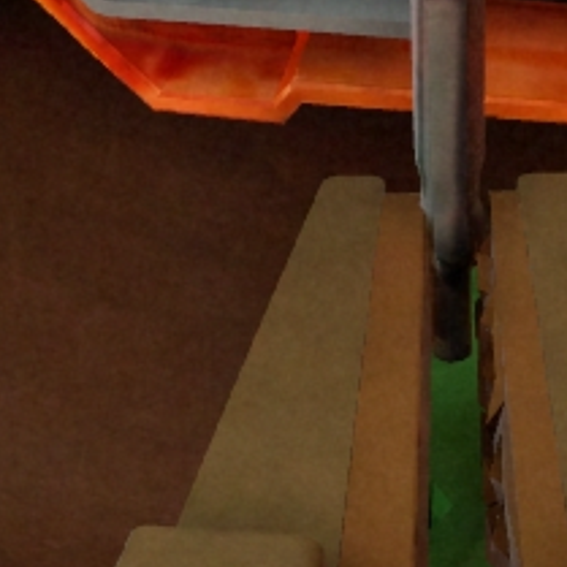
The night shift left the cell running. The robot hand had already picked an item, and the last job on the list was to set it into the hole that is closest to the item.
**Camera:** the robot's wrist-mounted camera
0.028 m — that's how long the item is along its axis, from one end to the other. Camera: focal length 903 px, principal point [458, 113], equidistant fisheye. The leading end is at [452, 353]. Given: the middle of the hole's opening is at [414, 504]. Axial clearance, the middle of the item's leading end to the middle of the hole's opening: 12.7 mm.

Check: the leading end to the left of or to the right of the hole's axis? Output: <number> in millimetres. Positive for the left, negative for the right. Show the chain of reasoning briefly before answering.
Leading end at [452, 353], hole at [414, 504]
Gap along the axis ≈ 12.7 mm
Pushed straight in, it lands at [444, 471]
Its miss has a component of 27.6 px to the right
Scale that way ≈ 12.49 px/mm
Offset = 27.6 / 12.49 = 2.2 mm
So: -2.2
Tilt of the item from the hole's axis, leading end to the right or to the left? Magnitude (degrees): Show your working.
Leading end at [452, 353]
20 mm back along its center line: [448, 101]
If it were straight, that would be at [470, 103]
The difference has a component of 21.3 px to the left
At about 15.87 px/mm, that's 21.3 / 15.87 = 1.3 mm
Its tail end leans asin(1.3 / 20) = 4° that way, so its leading end points to the right
So: 4 degrees right
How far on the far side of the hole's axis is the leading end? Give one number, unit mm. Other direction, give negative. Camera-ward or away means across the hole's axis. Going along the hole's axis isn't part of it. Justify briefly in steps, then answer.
Leading end at [452, 353], hole at [414, 504]
Gap along the axis ≈ 12.7 mm
Pushed straight in, it lands at [444, 471]
Its miss has a component of 33.9 px further from the camera
Scale that way ≈ 8.91 px/mm
Offset = 33.9 / 8.91 = 3.8 mm
So: 3.8
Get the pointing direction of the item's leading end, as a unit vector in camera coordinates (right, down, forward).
[0.01, 0.92, 0.39]
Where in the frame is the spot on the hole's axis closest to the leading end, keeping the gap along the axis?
[419, 385]
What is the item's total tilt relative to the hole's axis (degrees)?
4
